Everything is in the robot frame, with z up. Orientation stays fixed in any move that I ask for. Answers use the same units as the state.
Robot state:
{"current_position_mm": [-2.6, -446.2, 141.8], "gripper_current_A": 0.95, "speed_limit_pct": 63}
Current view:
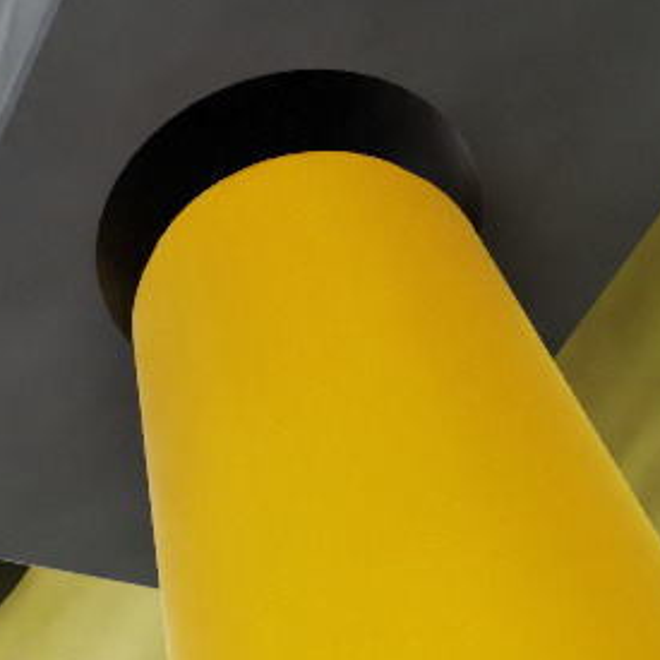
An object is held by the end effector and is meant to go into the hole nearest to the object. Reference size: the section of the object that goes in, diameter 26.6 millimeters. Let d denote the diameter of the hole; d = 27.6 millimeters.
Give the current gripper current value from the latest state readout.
0.95 A
